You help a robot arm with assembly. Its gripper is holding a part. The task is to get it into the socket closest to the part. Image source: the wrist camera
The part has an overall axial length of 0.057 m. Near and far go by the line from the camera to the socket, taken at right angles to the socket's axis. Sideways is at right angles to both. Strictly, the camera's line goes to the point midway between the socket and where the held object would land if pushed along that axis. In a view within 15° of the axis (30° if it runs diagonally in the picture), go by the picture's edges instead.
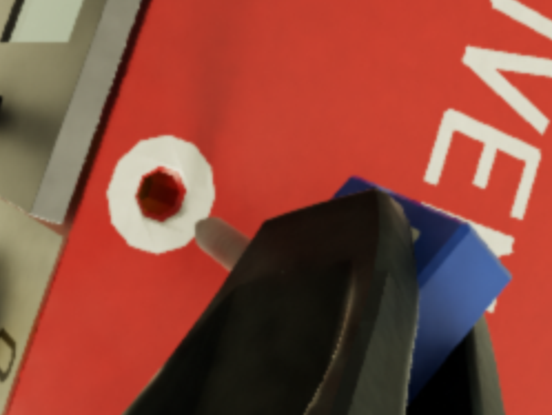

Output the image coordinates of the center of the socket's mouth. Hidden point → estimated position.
(162, 194)
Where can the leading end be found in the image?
(199, 225)
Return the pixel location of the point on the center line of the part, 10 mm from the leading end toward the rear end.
(223, 242)
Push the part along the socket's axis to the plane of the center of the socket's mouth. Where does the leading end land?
(191, 222)
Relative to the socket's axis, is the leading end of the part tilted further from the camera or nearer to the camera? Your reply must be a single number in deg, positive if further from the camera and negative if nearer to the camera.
2
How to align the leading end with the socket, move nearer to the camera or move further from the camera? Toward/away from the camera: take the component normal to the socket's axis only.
Nearer
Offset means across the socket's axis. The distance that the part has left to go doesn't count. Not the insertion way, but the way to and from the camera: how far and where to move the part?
7.3 mm closer to the camera
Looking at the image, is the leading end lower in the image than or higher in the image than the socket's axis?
Lower
